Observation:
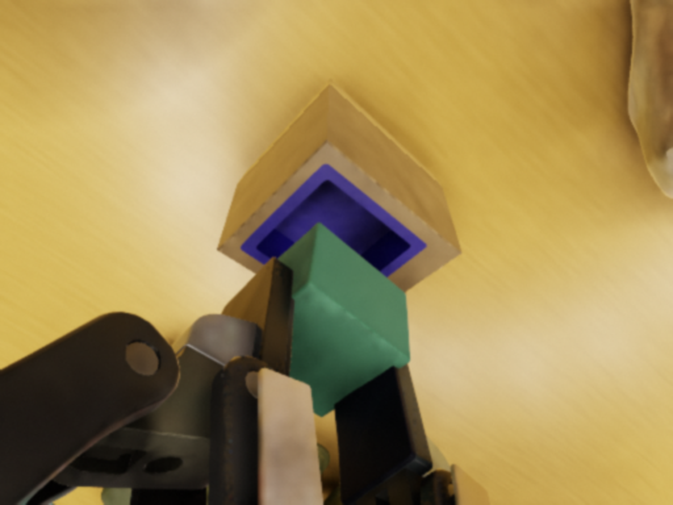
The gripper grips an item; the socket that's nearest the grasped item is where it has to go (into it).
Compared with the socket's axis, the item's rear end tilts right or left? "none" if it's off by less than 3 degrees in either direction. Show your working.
Leading end at (324, 291)
20 mm back along its center line: (320, 342)
If it were straight, that would be at (322, 347)
The difference has a component of 2.0 px left
At about 3.93 px/mm, that's 2.0 / 3.93 = 0.5 mm
Its rear end leans asin(0.5 / 20) = 1° that way, so its leading end points right
So: none

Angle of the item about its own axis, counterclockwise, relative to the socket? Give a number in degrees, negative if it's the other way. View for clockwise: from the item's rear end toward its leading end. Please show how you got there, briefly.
Across its leading end, its midline runs from (277, 255) to (367, 323)
Matched to the socket, that would run from (276, 256) to (368, 322)
So it's rolled about 1° clockwise
So: -1

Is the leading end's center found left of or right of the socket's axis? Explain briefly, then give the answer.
Leading end at (324, 291), socket at (333, 247)
Gap along the axis ≈ 20.0 mm
Pushed straight in, it lands at (326, 246)
Its miss has a component of 7.0 px left
Scale that way ≈ 3.12 px/mm
Offset = 7.0 / 3.12 = 2.2 mm
So: Left

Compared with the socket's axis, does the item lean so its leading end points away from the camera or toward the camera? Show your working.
If it were straight, the item would be seen about 46° from end-on
It's seen about 40° from end-on
Its rear end leans 46 - 40 = 6° toward the camera, so its leading end points away from the camera
So: Away

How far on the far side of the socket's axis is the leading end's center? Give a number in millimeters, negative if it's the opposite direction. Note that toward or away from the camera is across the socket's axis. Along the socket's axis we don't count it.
-0.3

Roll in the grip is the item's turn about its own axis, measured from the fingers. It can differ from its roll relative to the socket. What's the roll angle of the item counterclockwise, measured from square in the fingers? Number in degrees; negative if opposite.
-2
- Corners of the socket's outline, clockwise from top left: (253, 248), (327, 178), (414, 247), (338, 303)
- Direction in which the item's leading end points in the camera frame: [0.03, -0.58, 0.81]
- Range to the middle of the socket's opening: 14.9 cm
